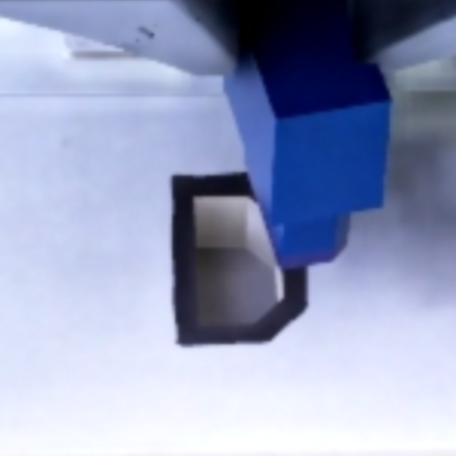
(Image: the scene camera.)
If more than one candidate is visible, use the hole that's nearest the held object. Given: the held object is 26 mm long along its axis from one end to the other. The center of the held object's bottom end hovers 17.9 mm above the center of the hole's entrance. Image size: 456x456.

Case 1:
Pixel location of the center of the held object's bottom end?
(297, 208)

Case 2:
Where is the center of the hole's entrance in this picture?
(238, 257)

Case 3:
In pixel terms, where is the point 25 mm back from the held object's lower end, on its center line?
(306, 45)

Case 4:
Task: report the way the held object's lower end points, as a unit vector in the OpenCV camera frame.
[-0.04, 0.64, 0.77]

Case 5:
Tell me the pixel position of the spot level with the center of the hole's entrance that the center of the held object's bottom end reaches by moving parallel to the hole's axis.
(290, 297)

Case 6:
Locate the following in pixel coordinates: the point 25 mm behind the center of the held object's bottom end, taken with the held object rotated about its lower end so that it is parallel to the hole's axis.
(307, 70)

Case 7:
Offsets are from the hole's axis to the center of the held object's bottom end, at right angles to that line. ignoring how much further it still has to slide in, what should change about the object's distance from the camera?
make it farther

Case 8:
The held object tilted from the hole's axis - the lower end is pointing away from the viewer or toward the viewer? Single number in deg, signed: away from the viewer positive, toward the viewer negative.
-7.7

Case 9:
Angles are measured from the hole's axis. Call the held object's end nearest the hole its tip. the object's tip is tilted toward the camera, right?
yes
